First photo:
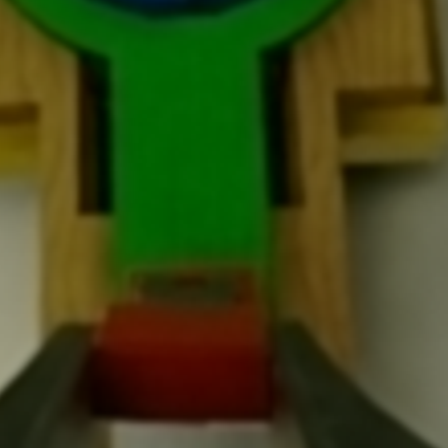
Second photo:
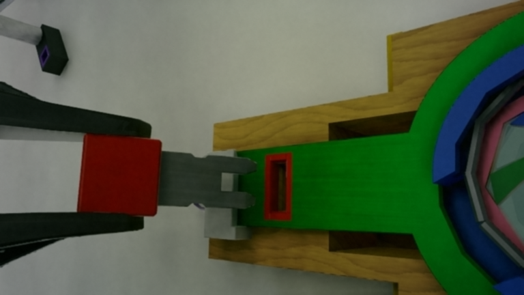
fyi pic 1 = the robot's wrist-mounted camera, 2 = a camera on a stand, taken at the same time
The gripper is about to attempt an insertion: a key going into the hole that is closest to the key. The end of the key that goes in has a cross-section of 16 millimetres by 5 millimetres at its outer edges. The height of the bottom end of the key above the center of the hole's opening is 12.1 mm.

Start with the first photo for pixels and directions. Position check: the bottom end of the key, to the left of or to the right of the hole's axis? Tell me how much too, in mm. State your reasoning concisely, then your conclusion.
Leading end at (190, 283), hole at (193, 299)
Gap along the axis ≈ 12.1 mm
Pushed straight in, it lands at (192, 297)
Its miss has a component of 0.6 px to the left
Scale that way ≈ 5.73 px/mm
Offset = 0.6 / 5.73 = 0.1 mm
=> left, 0.1 mm
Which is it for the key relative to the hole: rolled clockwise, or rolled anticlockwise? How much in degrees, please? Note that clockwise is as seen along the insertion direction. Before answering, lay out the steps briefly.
Across its leading end, its midline runs from (146, 283) to (234, 284)
Matched to the hole, that would run from (147, 285) to (234, 282)
So it's rolled about 3° clockwise
=> clockwise, 3°
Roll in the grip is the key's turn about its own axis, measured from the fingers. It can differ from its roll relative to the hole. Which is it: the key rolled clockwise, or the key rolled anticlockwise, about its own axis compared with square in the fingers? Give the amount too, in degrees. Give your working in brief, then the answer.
Across its leading end, its midline runs from (146, 283) to (234, 284)
Square in the fingers, that would run from (147, 284) to (234, 283)
So it's rolled about 2° clockwise
=> clockwise, 2°
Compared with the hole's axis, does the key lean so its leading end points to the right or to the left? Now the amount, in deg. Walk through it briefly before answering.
Leading end at (190, 283)
50 mm back along its center line: (181, 381)
If it were straight, that would be at (177, 200)
The difference has a component of 2.1 px to the right
At about 8.26 px/mm, that's 2.1 / 8.26 = 0.3 mm
Its tail end leans asin(0.3 / 50) = 0° that way
=> 0°
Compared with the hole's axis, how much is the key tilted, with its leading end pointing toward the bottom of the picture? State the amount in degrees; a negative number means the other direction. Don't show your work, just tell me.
-25
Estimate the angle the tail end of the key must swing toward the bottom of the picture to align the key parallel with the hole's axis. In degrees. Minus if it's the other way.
-25
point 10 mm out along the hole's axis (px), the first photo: (191, 288)
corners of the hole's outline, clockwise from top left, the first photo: (142, 283), (242, 279), (244, 316), (143, 320)
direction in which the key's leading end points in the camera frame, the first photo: [0.05, -0.13, 0.99]
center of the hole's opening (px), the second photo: (277, 186)
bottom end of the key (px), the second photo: (255, 183)
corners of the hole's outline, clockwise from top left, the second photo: (271, 161), (285, 160), (285, 212), (270, 211)
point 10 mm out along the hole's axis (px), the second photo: (258, 184)
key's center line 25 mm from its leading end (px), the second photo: (178, 179)
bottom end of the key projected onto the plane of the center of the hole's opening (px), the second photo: (278, 186)
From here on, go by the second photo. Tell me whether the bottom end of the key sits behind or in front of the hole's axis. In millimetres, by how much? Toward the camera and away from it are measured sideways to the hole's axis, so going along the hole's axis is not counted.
in front, 0.3 mm
